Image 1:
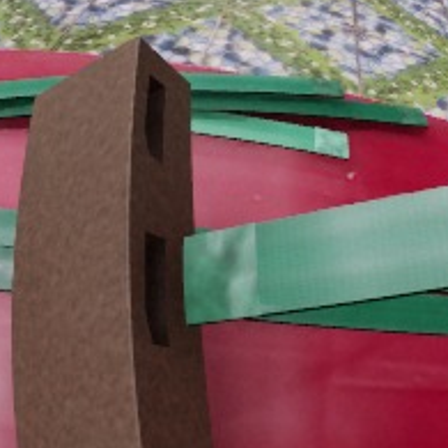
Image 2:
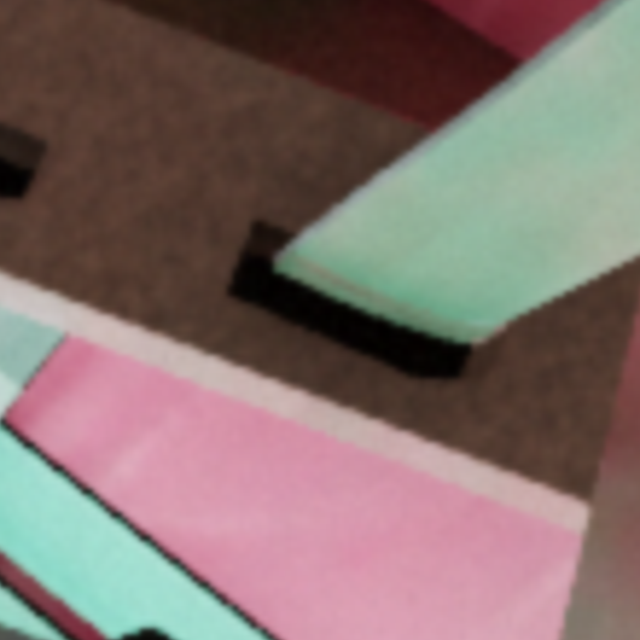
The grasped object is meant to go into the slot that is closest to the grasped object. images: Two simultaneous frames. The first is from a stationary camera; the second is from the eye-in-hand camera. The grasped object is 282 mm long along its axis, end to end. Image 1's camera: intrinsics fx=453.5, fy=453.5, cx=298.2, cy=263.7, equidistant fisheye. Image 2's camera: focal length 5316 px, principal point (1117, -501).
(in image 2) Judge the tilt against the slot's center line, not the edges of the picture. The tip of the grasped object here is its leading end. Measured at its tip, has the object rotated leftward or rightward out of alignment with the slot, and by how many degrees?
Leftward, 3°
